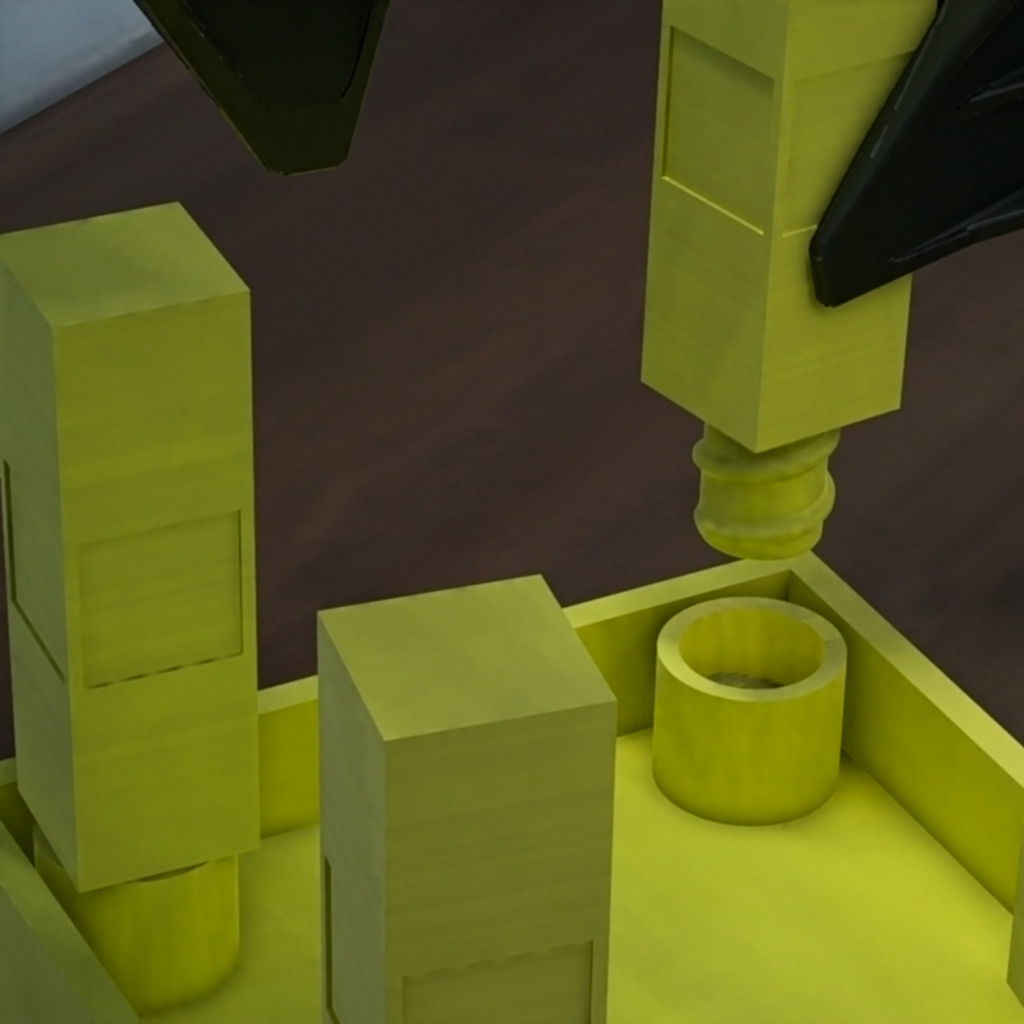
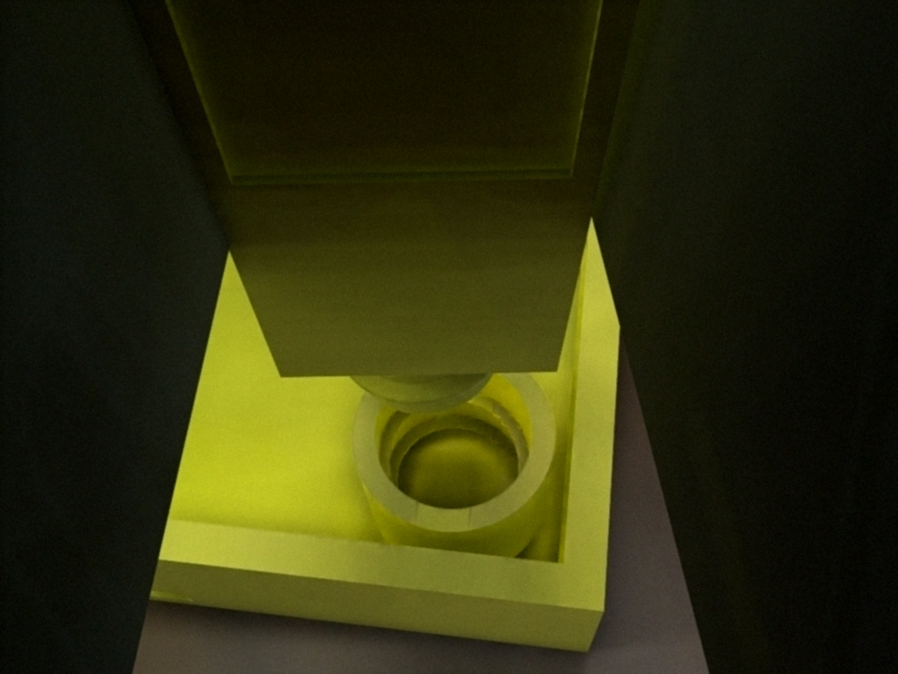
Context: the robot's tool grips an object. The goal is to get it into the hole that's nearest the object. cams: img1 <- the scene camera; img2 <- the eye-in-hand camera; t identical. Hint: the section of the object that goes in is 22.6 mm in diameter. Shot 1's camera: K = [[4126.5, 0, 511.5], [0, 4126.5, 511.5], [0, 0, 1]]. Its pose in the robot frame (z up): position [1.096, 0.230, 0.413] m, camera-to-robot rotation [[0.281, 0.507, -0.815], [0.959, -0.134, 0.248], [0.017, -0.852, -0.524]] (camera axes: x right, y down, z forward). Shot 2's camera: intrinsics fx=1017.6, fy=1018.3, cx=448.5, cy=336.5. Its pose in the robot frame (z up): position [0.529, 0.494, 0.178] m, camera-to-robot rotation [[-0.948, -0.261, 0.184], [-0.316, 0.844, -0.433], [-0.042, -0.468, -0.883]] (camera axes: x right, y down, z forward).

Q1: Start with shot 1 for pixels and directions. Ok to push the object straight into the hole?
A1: No. Swing the object's back end 3° toward the camera, pivoting on its bottom. Move the object 3.5 mm away from the camera. Then guide it straight in.
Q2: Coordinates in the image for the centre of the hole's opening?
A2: [752, 648]
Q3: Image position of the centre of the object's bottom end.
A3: [758, 531]
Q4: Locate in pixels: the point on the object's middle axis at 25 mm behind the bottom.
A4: [768, 395]
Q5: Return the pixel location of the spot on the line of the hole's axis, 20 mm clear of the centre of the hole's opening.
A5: [757, 547]
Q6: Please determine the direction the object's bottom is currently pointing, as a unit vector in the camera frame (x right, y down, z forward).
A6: [-0.04, 0.88, 0.48]
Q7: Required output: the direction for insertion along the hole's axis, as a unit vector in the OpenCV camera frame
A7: [-0.02, 0.85, 0.52]
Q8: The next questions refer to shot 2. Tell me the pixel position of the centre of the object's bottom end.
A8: [425, 346]
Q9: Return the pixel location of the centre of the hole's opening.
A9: [452, 433]
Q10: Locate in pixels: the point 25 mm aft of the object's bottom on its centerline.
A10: [419, 254]
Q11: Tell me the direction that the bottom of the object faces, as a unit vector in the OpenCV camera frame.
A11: [0.01, 0.43, 0.90]
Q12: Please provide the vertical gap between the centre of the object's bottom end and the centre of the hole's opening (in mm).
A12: 25.3
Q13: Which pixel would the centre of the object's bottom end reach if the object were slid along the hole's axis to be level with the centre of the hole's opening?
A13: [435, 419]
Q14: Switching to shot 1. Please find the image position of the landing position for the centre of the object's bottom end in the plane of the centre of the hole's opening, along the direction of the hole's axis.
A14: [751, 659]
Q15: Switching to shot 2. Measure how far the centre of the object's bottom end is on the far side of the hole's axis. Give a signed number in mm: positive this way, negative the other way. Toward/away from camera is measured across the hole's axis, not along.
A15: 2.6
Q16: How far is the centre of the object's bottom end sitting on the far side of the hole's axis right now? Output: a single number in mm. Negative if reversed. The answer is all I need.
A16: 2.6
